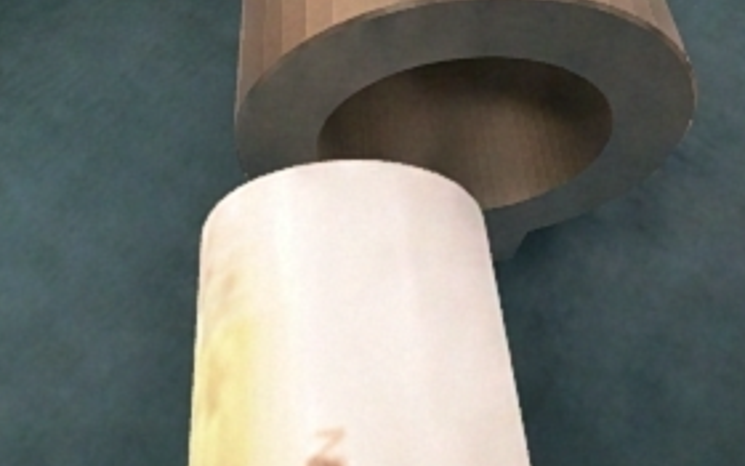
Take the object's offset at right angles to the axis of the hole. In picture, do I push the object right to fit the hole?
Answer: Yes

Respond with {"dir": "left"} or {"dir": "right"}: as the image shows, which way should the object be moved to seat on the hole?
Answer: {"dir": "right"}
